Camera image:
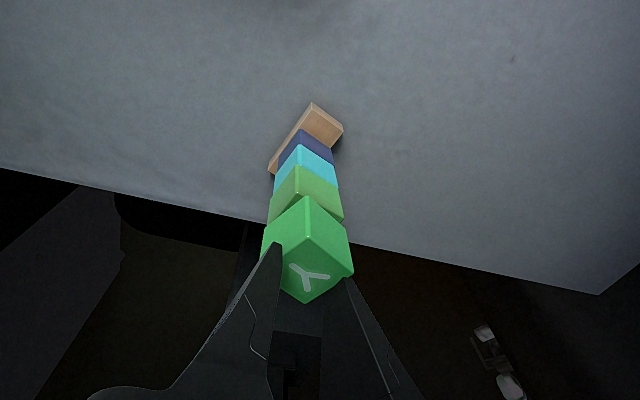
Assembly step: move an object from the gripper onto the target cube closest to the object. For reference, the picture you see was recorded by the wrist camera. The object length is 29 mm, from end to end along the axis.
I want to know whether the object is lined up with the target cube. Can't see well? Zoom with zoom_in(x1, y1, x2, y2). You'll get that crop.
zoom_in(250, 160, 400, 310)
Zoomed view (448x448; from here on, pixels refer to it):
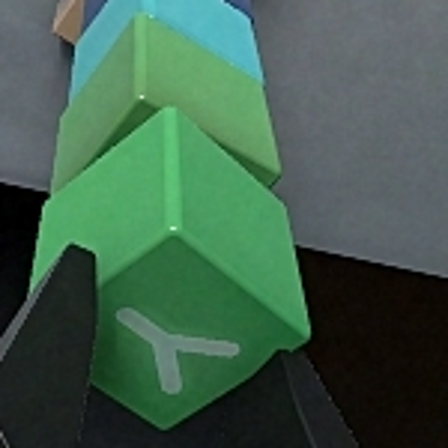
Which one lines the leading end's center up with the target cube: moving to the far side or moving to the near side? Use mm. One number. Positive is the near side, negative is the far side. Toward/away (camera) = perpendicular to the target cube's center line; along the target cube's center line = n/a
0
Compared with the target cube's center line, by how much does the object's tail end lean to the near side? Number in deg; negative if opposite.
0
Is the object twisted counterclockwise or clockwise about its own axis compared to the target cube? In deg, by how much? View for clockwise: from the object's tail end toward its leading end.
Clockwise, 13°
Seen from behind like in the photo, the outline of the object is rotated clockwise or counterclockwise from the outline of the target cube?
clockwise
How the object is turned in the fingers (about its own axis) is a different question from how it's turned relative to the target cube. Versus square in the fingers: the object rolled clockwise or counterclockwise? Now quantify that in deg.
Clockwise, 15°
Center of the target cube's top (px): x=164, y=195
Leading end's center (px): x=165, y=205
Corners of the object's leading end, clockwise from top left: x=38, y=203, x=170, y=98, x=289, y=206, x=161, y=296
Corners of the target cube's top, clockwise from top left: x=138, y=92, x=287, y=174, x=187, y=283, x=42, y=216
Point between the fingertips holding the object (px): x=156, y=308
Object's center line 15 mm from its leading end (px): x=167, y=268
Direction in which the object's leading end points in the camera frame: [-0.06, -0.55, 0.83]
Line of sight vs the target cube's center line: 39°
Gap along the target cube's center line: 2 mm
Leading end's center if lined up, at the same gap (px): x=165, y=203
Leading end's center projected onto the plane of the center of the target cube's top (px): x=165, y=197
